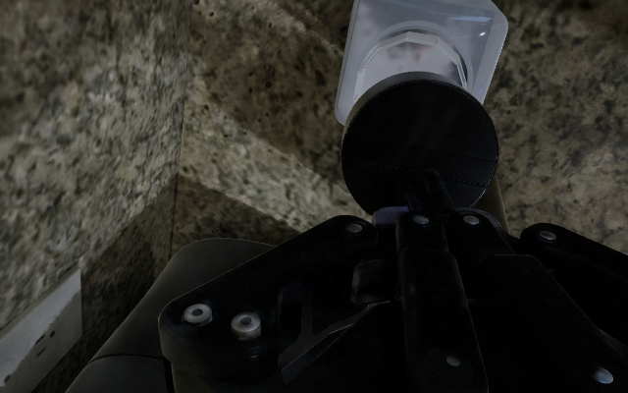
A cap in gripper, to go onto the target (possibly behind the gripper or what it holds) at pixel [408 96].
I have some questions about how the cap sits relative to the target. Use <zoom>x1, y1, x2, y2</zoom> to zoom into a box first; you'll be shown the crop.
<zoom>200, 0, 520, 320</zoom>
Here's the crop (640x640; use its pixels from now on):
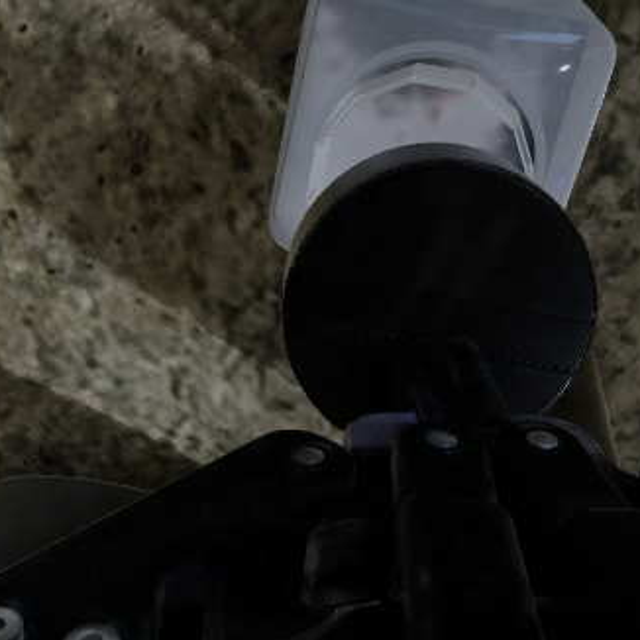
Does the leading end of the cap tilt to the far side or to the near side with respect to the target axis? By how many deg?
5 degrees to the far side
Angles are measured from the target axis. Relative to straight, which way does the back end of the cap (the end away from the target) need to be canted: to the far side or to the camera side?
Far side
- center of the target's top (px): [416, 192]
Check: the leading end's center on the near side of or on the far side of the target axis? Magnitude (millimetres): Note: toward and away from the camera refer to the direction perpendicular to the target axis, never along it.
9.8 mm to the far side
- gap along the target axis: 28.8 mm
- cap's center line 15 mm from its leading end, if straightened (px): [419, 314]
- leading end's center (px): [424, 285]
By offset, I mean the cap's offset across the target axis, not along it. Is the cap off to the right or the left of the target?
It's off to the right.
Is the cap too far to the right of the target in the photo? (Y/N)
Y
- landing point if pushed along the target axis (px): [431, 239]
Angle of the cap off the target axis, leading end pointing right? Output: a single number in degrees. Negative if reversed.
-9
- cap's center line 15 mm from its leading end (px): [433, 309]
